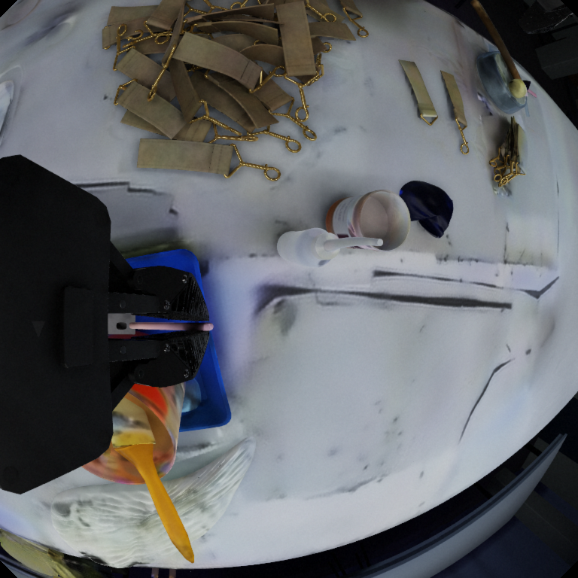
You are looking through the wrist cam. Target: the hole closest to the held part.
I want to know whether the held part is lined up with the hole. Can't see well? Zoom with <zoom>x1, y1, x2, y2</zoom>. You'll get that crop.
<zoom>80, 290, 180, 390</zoom>
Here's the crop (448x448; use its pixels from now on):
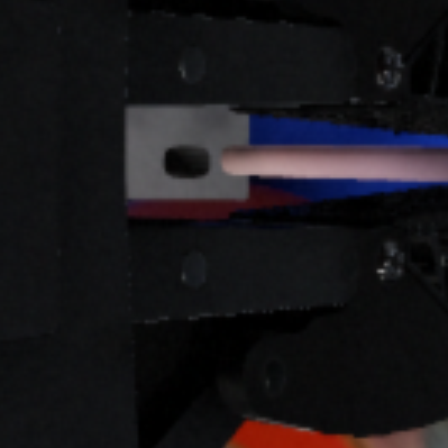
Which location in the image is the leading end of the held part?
[239, 159]
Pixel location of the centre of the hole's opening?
[187, 162]
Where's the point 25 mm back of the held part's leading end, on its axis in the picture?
[319, 161]
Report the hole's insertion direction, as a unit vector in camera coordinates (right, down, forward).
[-0.96, 0.03, 0.29]
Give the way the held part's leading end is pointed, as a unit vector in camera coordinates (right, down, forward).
[-0.94, 0.07, 0.34]
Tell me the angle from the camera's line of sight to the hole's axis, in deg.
38°
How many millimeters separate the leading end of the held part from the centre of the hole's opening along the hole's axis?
14.6 mm
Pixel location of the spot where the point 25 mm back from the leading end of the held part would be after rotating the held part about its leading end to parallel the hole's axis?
[324, 165]
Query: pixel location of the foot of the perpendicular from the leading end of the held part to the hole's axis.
[231, 165]
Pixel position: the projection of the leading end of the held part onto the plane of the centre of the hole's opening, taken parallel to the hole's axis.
[195, 156]
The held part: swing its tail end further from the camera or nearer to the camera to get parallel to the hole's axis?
Further
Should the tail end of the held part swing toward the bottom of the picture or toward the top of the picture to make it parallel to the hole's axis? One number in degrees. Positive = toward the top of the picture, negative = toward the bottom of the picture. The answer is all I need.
-2
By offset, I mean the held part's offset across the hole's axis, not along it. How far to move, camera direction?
2.1 mm toward the camera.
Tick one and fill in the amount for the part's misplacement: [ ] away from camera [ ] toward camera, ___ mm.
Away from camera, 2.1 mm
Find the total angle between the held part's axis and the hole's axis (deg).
3°
